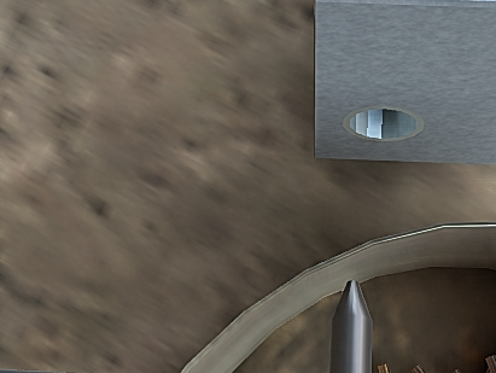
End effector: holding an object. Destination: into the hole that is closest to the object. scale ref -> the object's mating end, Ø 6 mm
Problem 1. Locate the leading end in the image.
(352, 282)
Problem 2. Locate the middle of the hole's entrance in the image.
(383, 124)
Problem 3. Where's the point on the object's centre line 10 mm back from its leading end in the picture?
(350, 353)
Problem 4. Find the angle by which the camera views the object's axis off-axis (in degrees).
71 degrees
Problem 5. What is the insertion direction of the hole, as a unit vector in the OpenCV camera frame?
[0.04, -0.81, 0.59]
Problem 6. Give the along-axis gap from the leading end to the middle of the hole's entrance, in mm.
28.8 mm
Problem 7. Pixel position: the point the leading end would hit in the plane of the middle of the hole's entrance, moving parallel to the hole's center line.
(356, 101)
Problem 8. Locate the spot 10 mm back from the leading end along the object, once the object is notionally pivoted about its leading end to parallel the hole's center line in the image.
(351, 353)
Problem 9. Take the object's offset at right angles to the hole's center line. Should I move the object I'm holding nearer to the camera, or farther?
I should move it farther.
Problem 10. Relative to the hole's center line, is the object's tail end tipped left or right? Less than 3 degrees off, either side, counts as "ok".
ok
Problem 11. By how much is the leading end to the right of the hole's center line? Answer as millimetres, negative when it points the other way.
-4.4
